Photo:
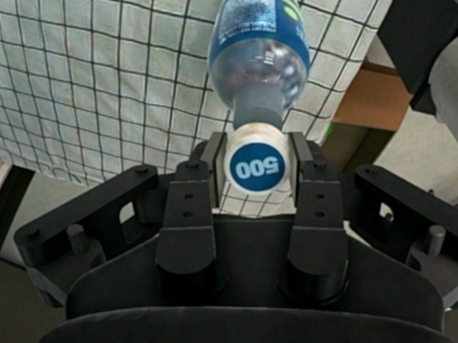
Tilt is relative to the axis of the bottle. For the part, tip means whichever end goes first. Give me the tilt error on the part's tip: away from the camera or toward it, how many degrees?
Away from the camera, 27°
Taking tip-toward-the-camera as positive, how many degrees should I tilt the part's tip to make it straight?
27 degrees
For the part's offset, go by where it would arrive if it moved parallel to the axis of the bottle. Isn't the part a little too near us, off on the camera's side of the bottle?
No
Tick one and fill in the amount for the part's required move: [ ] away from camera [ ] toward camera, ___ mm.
Toward camera, 9.2 mm
